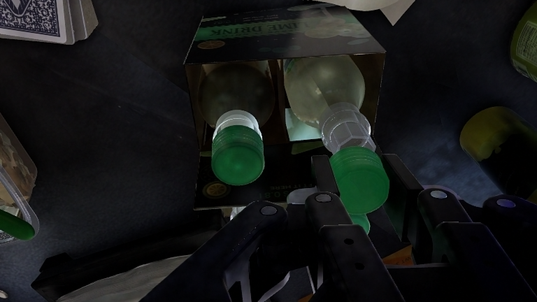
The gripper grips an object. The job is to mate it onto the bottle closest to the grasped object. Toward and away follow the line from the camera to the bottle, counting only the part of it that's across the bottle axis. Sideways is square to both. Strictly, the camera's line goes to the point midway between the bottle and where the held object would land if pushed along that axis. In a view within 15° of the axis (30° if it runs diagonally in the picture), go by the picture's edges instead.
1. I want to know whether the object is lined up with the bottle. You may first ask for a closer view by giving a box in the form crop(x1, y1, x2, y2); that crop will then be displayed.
crop(280, 90, 400, 210)
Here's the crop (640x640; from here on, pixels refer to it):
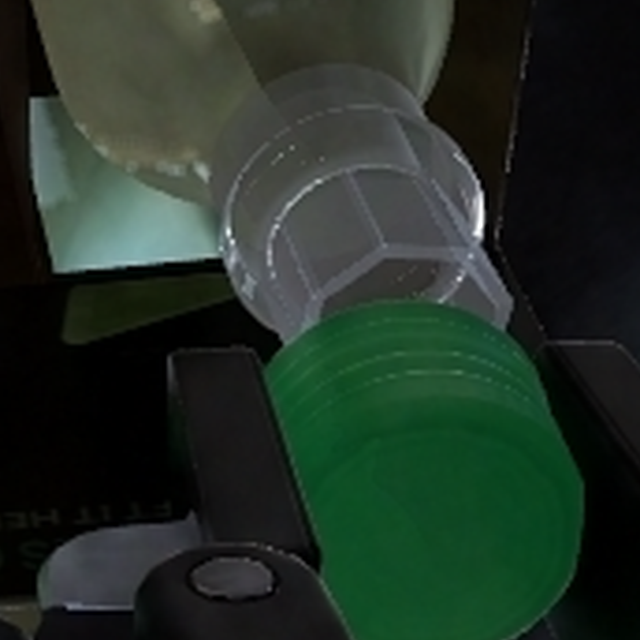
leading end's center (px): (388,423)
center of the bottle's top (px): (402,335)
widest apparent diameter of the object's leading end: 302 px
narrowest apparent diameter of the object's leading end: 251 px
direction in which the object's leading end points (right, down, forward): [0.02, -0.48, 0.88]
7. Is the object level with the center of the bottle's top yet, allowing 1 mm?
no
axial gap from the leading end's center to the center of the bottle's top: 13 mm
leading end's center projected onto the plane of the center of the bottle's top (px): (351,338)
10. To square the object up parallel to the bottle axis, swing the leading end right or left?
left
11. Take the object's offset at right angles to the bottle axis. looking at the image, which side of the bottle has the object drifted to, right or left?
left
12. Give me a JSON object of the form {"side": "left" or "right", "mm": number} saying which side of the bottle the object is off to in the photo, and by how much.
{"side": "left", "mm": 4}
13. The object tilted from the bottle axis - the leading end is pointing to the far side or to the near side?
far side
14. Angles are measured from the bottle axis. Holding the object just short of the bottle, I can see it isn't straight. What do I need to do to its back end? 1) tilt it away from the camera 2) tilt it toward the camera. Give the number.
1
